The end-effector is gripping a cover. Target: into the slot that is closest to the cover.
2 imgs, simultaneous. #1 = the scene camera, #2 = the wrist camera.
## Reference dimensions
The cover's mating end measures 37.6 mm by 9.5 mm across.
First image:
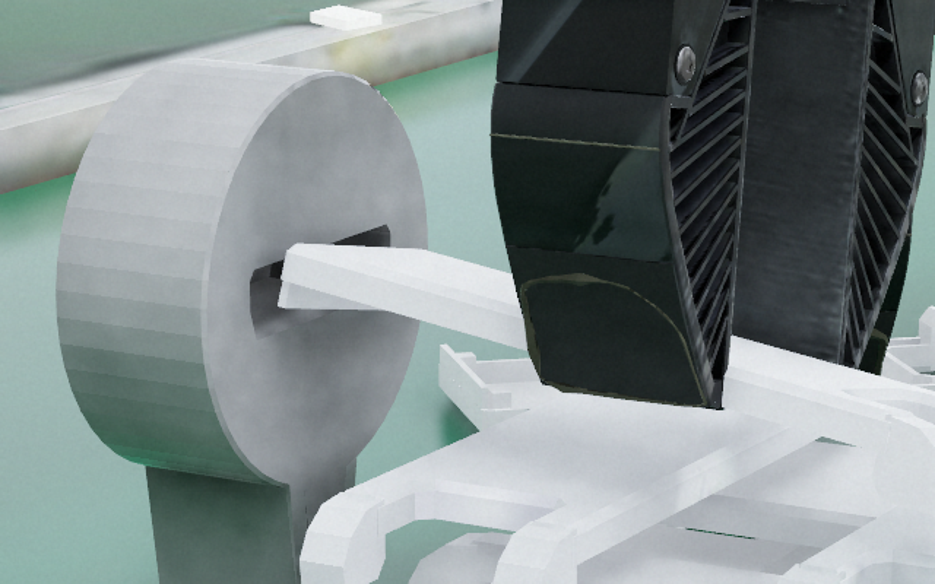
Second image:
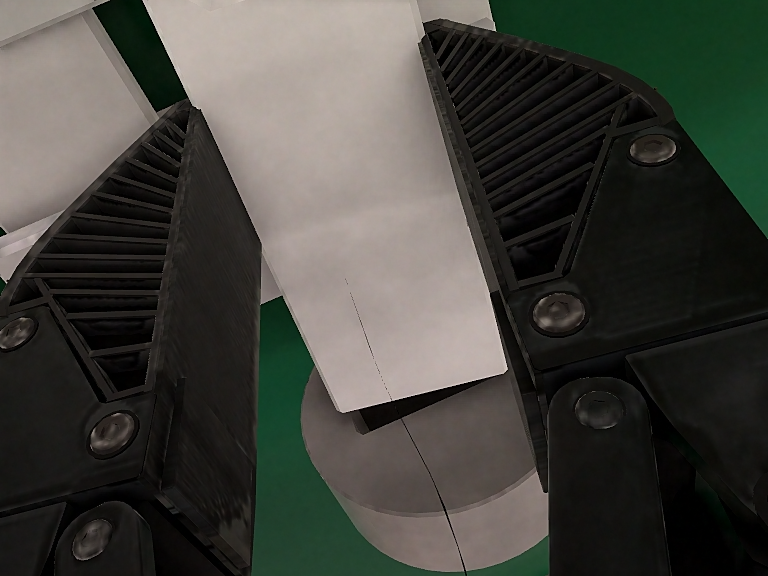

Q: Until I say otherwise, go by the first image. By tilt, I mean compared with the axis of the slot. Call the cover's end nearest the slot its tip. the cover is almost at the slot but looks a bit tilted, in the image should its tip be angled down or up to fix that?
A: its tip should be angled down.
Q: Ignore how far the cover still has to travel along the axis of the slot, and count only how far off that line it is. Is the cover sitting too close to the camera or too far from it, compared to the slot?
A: Too far
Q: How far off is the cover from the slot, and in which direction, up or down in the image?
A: 1.2 mm up
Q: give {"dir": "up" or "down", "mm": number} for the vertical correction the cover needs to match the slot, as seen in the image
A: {"dir": "down", "mm": 1.2}
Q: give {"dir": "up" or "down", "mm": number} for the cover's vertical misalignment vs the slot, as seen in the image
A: {"dir": "up", "mm": 1.2}
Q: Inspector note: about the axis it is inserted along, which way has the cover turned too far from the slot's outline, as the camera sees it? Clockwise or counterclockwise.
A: clockwise
